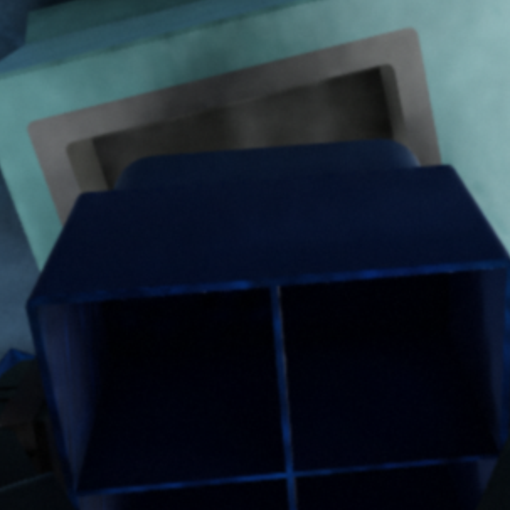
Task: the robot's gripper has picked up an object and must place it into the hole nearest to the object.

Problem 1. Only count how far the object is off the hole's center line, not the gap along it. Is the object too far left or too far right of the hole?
right
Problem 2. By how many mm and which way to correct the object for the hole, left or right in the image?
1 mm left
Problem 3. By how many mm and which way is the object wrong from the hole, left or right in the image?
1 mm right
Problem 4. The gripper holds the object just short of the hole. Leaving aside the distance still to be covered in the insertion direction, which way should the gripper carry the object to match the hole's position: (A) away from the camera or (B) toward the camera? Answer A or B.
B
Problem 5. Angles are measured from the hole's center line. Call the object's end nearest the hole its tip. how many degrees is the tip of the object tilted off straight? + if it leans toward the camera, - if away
+3.3°
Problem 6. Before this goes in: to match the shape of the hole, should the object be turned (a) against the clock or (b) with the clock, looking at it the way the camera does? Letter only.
a
